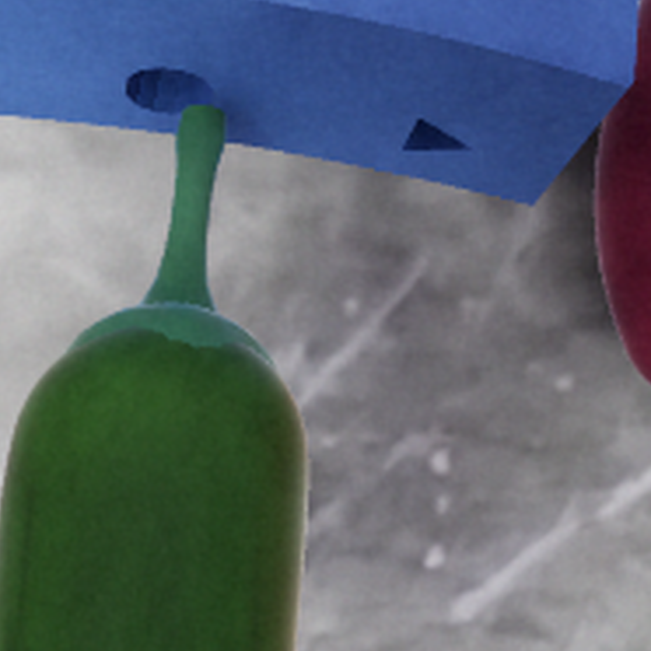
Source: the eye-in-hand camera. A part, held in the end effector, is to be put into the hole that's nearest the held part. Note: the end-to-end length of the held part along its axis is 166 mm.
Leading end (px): [203, 114]
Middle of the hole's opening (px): [168, 91]
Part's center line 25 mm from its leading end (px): [178, 336]
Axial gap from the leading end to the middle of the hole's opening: 2.0 mm
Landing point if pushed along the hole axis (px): [207, 98]
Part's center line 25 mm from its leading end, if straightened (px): [163, 333]
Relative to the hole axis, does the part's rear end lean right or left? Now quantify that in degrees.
3° right
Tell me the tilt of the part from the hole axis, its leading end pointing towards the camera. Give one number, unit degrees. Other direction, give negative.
0
